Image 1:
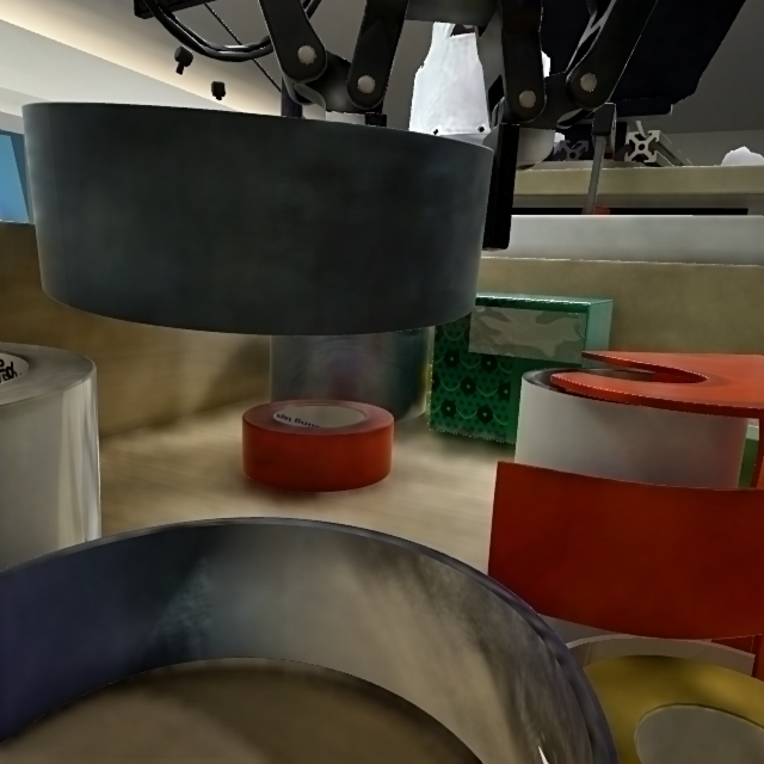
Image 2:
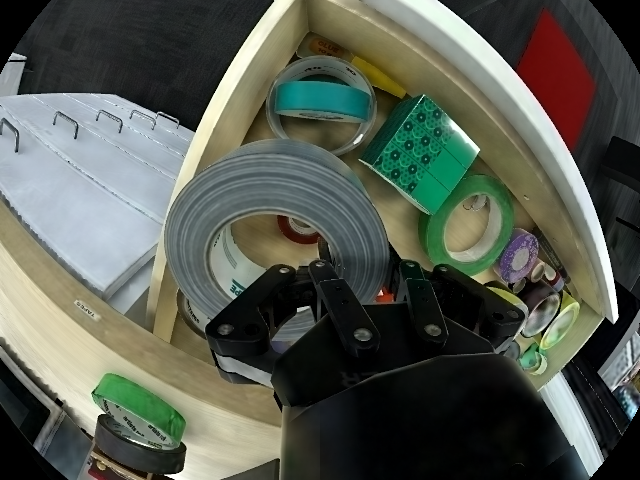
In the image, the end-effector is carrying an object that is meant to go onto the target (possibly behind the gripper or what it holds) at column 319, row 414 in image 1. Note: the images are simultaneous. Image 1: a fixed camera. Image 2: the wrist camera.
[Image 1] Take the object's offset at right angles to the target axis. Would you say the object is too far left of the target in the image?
Yes
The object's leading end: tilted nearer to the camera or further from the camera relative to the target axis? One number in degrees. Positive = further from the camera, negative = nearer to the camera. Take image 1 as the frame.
8
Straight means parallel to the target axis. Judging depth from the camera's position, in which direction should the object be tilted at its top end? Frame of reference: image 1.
Away from the camera's position
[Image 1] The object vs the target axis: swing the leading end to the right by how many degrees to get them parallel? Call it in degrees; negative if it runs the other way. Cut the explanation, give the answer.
1
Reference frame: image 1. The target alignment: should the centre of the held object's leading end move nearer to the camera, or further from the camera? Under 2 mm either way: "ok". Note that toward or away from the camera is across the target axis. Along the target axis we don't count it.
nearer
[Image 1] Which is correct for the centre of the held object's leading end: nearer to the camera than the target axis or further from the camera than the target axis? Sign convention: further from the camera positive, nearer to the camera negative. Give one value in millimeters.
6.3
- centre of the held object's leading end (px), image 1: [273, 284]
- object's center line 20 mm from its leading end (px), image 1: [273, 225]
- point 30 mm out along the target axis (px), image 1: [321, 330]
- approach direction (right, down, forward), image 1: [-0.04, 0.98, 0.20]
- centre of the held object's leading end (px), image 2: [280, 231]
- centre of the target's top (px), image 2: [305, 218]
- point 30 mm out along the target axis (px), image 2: [304, 231]
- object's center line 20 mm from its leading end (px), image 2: [277, 246]
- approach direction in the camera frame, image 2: [0.00, -0.41, 0.91]
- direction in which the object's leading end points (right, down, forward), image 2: [-0.03, -0.52, 0.85]
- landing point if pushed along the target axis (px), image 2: [287, 213]
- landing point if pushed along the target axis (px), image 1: [272, 409]
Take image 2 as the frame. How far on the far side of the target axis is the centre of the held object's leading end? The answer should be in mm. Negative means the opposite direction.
-0.5
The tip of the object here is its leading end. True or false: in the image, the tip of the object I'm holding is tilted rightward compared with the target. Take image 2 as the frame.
False
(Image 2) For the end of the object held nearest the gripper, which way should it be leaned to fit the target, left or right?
left
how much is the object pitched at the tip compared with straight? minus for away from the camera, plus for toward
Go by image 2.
+7°
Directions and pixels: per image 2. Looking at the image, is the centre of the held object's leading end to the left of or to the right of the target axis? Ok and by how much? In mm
17.9 mm left
